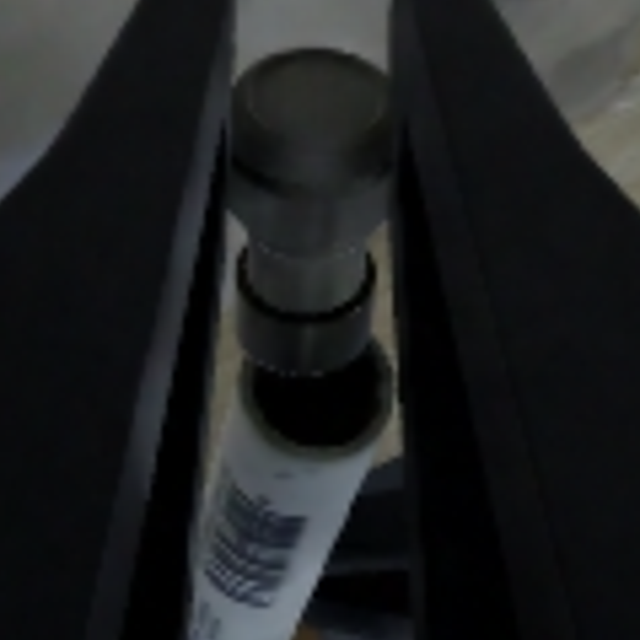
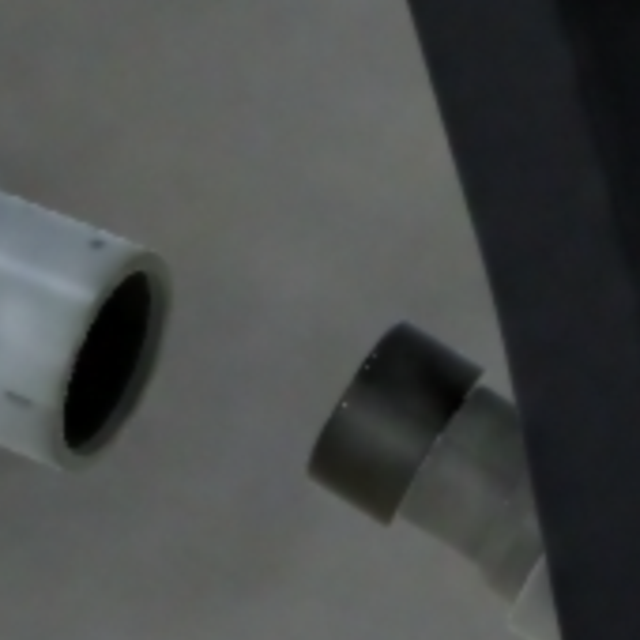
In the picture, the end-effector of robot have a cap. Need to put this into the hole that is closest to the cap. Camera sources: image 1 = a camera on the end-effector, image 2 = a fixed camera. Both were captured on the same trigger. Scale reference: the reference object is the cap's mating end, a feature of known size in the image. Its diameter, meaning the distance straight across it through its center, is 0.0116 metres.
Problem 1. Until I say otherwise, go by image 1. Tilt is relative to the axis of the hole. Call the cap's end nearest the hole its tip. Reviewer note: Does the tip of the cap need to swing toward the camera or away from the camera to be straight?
The tip needs to swing 13° away from the camera.
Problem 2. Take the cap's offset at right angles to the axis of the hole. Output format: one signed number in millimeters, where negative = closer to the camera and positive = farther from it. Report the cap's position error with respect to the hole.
-3
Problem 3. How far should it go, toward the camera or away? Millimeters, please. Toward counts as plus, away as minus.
-3 mm
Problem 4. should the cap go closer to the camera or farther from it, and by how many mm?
farther from the camera, 3 mm
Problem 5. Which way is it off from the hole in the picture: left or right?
Left
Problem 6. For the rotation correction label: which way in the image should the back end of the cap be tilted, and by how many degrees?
Right, 11°
